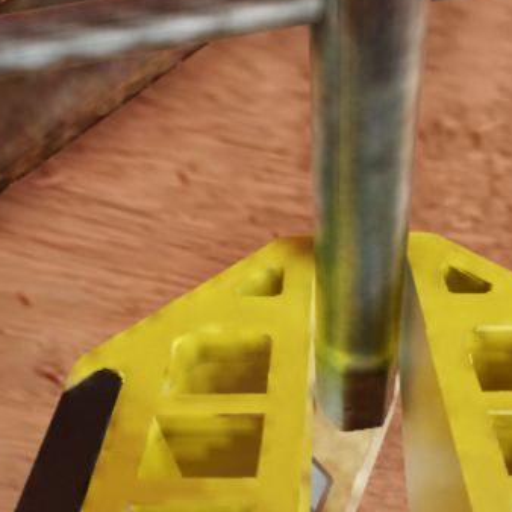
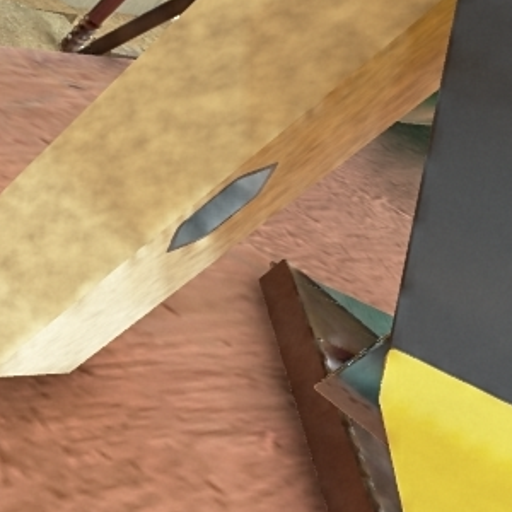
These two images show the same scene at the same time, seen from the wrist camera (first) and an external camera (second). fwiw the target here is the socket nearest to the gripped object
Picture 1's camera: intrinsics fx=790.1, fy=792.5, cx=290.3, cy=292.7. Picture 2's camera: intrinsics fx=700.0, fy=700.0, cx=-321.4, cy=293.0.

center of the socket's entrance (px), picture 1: (281, 484)
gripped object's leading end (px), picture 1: (355, 401)
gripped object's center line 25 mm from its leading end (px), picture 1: (358, 288)
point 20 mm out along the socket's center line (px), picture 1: (285, 416)
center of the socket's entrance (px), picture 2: (219, 209)
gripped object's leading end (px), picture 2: (358, 354)
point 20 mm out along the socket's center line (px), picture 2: (343, 307)
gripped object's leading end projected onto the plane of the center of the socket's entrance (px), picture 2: (187, 213)
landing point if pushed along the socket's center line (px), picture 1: (340, 491)
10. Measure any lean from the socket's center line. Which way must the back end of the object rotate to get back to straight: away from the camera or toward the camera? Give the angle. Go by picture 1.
Away from the camera, 2°
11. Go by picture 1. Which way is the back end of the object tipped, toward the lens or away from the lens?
Toward the lens
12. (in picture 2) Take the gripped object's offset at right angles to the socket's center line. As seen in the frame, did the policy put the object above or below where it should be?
Below
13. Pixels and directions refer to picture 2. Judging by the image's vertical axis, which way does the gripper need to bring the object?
Up
